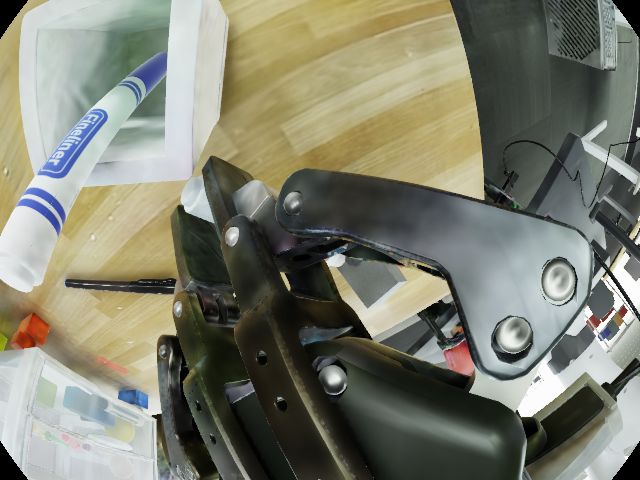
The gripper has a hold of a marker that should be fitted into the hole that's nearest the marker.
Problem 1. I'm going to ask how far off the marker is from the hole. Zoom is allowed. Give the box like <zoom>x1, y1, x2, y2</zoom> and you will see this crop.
<zoom>310, 200, 410, 300</zoom>
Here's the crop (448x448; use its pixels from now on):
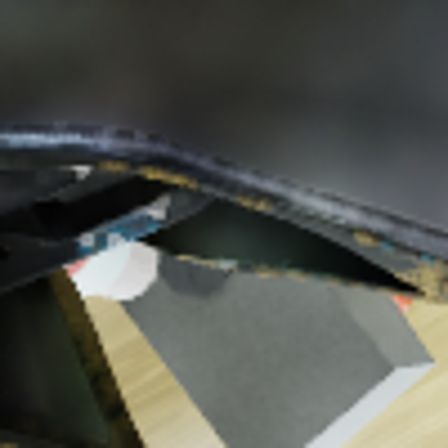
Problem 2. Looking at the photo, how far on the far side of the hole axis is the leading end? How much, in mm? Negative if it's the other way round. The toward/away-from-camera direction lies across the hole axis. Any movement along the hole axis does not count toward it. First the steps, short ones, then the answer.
Leading end at (151, 274), hole at (195, 256)
Gap along the axis ≈ 14.1 mm
Pushed straight in, it lands at (191, 278)
Its miss has a component of 1.7 px farther from the camera
Scale that way ≈ 5.75 px/mm
Offset = 1.7 / 5.75 = 0.3 mm
=> 0.3
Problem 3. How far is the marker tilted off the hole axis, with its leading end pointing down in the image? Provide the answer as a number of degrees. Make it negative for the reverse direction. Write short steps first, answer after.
Leading end at (151, 274)
10 mm back along its center line: (116, 258)
If it were straight, that would be at (120, 271)
The difference has a component of 11.6 px up in the image
At about 7.14 px/mm, that's 11.6 / 7.14 = 1.6 mm
Its back end leans asin(1.6 / 10) = 9° that way, so its leading end points down in the image
=> 9
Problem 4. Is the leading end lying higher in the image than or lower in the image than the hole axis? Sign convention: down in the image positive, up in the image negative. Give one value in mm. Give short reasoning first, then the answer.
Leading end at (151, 274), hole at (195, 256)
Gap along the axis ≈ 14.1 mm
Pushed straight in, it lands at (191, 278)
Its miss has a component of 22.7 px down in the image
Scale that way ≈ 6.34 px/mm
Offset = 22.7 / 6.34 = 3.6 mm
=> 3.6
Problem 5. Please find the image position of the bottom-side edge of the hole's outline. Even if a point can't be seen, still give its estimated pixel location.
(190, 299)
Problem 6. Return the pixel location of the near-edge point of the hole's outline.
(235, 261)
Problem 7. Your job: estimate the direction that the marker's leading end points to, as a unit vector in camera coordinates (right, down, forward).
[0.57, 0.29, 0.77]
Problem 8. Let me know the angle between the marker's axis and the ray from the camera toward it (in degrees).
33 deg
